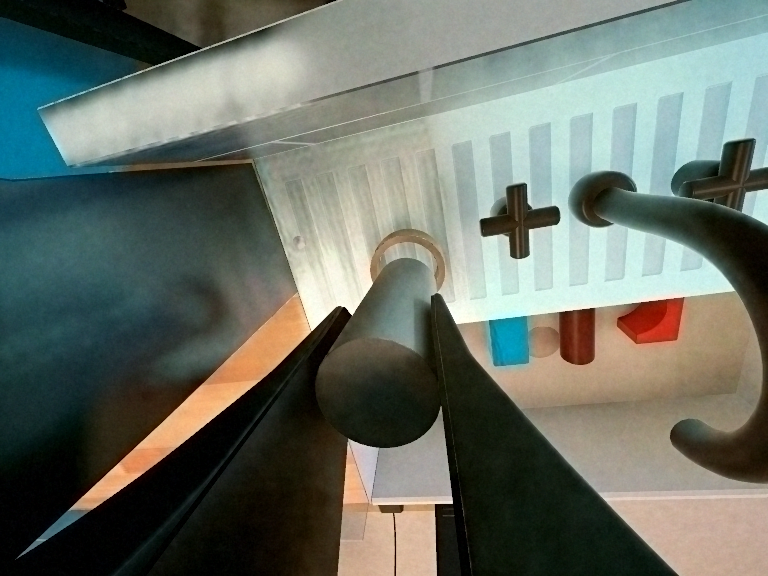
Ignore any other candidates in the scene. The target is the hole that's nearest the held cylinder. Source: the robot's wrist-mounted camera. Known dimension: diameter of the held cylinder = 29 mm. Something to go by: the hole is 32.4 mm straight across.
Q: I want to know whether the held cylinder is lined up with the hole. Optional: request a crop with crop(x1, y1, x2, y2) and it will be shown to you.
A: crop(230, 190, 590, 550)
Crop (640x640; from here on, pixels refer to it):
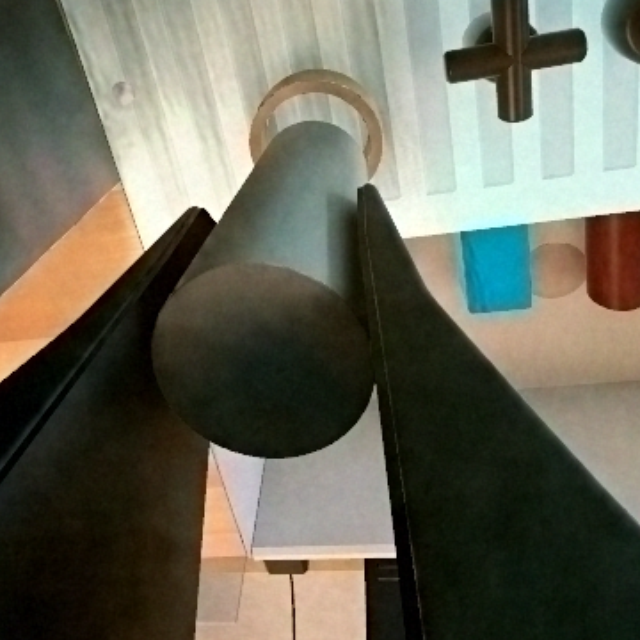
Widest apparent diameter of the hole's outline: 108 px
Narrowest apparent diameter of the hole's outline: 101 px
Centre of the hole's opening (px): (315, 146)
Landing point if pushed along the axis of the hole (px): (316, 150)
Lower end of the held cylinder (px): (313, 172)
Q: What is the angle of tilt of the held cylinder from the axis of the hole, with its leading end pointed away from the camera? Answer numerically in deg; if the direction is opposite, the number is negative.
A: 6
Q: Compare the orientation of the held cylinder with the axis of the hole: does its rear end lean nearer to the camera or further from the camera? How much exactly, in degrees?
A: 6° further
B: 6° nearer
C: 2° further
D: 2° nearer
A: B
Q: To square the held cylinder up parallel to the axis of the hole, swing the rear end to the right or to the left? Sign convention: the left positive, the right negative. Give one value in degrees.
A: -2
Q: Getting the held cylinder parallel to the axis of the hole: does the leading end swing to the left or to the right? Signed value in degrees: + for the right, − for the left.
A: -2
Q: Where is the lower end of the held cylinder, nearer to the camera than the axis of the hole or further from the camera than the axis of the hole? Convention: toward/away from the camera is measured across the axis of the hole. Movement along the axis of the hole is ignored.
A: Further
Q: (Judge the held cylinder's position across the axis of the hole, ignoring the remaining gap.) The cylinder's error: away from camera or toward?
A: Away from the camera.
